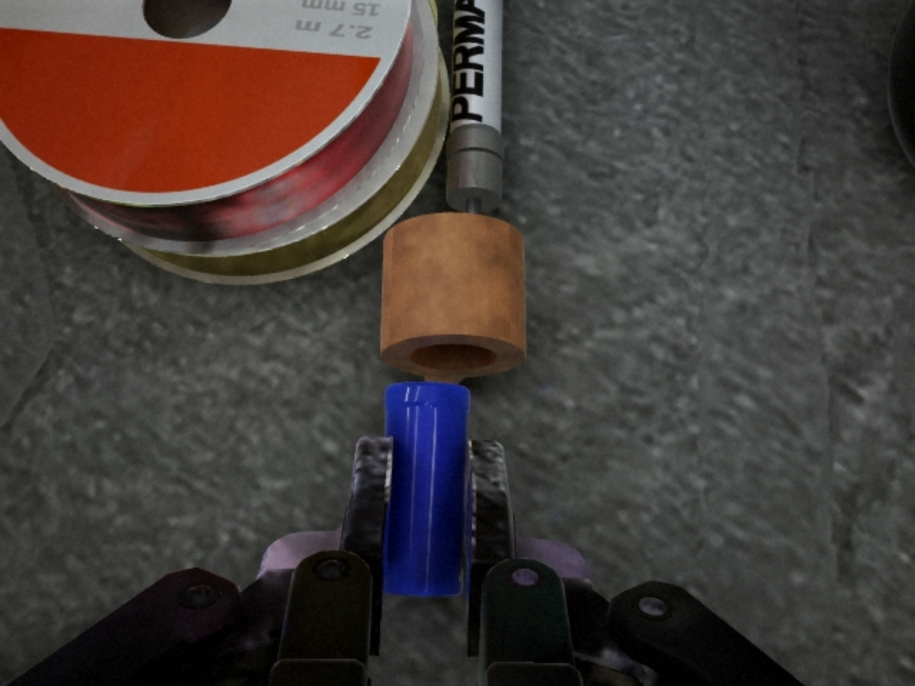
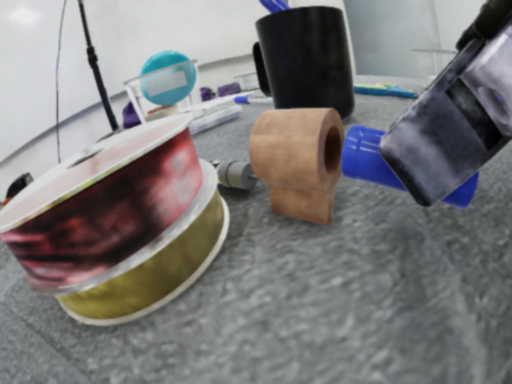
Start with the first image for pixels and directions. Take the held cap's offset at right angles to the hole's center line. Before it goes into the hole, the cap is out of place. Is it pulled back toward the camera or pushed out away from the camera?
Pulled back

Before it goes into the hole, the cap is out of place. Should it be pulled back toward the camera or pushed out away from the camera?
Pushed out

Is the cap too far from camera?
No

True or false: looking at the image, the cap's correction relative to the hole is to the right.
True

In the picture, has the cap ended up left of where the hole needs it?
Yes

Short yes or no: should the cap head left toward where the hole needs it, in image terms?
No

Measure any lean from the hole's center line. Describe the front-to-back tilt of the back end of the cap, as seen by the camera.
Leaning away from the camera

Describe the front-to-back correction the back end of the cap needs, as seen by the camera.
Leaning toward the camera

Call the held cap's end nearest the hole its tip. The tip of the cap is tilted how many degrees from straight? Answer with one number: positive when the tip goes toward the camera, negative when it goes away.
+7°
